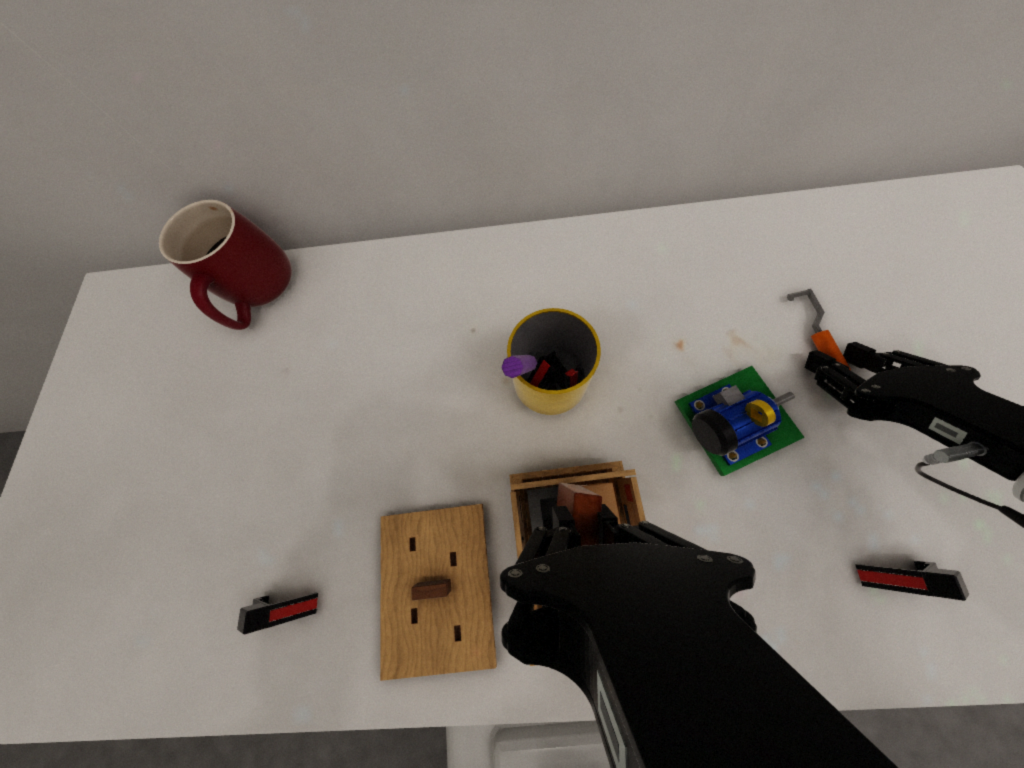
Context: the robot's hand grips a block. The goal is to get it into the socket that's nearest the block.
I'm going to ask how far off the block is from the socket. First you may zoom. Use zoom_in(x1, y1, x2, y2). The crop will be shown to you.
zoom_in(520, 450, 640, 570)
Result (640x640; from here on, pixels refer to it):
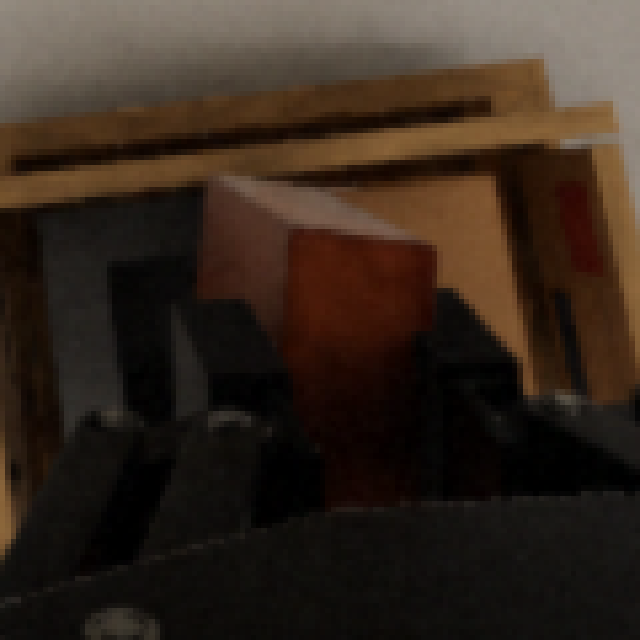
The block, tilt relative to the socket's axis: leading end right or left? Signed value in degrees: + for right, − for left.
-5
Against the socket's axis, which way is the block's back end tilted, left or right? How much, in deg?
5° right
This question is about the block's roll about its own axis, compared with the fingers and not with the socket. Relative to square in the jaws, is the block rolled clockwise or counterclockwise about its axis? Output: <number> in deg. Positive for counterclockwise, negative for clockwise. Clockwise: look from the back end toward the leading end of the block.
-10
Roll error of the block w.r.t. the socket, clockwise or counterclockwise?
Clockwise
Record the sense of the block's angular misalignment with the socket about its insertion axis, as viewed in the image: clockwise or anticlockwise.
clockwise
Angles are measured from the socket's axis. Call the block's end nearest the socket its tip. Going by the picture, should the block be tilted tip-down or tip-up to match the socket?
tip-down
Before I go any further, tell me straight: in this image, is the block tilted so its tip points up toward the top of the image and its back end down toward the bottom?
Yes
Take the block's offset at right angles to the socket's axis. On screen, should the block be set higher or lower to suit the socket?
lower
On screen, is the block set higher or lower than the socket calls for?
higher
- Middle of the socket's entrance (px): [180, 372]
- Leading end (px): [252, 291]
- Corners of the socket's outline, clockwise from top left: [105, 263], [222, 249], [258, 485], [137, 499]
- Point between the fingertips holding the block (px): [311, 376]
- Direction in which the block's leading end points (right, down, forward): [-0.01, 0.20, 0.98]
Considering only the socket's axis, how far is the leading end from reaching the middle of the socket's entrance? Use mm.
Unclear from nearly end-on: about 0 to 16 mm. A look from the side would help.
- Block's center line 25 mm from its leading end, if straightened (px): [270, 302]
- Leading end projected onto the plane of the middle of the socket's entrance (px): [247, 288]
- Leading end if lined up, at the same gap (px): [183, 377]
